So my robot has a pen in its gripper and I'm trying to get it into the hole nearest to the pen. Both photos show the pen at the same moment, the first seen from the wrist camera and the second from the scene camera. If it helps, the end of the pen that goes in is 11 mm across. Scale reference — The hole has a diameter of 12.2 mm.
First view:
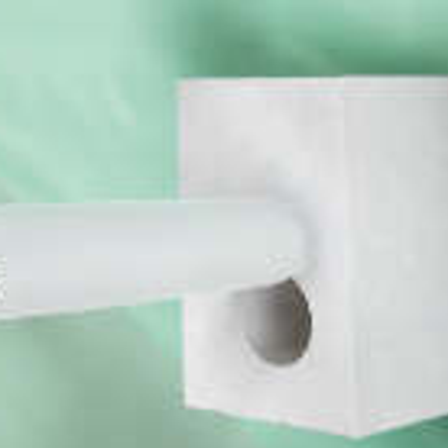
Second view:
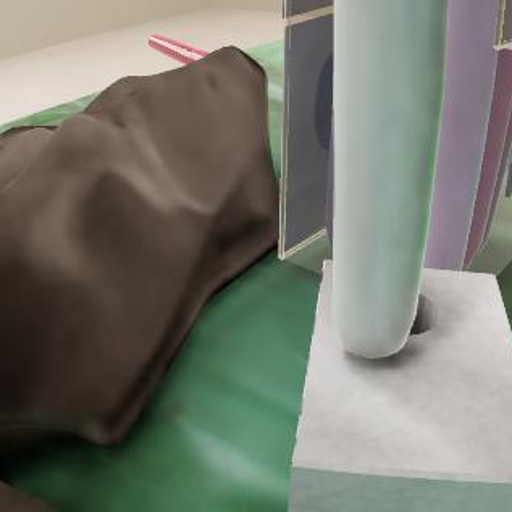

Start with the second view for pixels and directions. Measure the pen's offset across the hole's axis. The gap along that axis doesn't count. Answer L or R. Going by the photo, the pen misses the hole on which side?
L
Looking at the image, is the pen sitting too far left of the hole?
Yes
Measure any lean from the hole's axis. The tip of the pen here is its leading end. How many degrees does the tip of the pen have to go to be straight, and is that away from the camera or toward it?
2.0°, toward the camera
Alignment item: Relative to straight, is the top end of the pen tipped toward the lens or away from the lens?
The top end is tipped 2.0° toward the lens.
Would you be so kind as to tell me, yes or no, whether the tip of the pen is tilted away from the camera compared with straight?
Yes
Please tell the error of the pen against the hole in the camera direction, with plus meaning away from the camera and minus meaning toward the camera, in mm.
-10.8 mm
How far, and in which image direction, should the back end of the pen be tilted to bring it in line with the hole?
1.9° to the right
